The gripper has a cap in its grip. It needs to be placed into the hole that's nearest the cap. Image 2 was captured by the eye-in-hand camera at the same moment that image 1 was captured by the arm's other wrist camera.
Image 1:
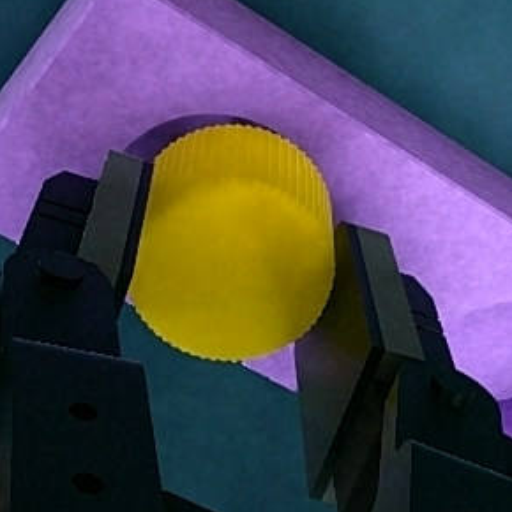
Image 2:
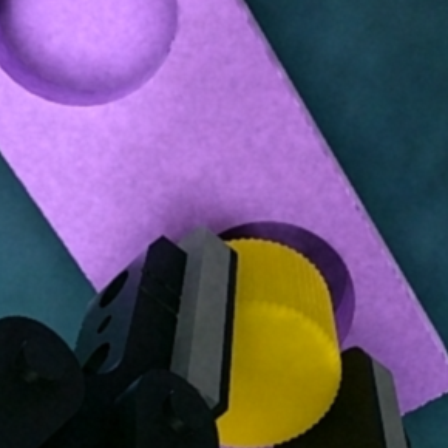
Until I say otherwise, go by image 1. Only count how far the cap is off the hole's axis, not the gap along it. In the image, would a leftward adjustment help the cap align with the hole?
Yes
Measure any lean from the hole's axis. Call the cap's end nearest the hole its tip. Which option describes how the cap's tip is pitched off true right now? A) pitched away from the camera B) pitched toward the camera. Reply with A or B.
A
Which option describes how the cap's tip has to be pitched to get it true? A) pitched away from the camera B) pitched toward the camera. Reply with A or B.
B
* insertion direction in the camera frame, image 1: [-0.04, -0.47, 0.88]
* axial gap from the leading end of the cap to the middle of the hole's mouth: 0.3 cm
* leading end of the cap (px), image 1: (233, 213)
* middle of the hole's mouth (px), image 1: (209, 204)
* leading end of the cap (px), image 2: (246, 309)
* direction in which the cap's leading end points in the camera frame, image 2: [-0.04, -0.40, 0.91]
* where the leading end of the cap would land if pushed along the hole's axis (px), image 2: (246, 300)
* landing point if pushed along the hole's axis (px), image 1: (232, 201)
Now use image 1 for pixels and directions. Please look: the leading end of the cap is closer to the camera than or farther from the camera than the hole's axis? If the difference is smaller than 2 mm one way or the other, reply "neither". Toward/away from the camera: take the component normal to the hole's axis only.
neither
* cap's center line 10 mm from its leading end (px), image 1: (230, 244)
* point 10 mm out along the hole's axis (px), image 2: (268, 333)
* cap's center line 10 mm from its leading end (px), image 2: (248, 346)
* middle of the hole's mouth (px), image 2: (265, 305)
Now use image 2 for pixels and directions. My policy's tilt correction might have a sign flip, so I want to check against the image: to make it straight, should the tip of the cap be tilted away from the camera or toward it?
The tip should be tilted away from the camera.
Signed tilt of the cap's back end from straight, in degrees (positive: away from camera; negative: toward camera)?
+9°
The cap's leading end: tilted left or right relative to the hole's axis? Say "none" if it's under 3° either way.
none
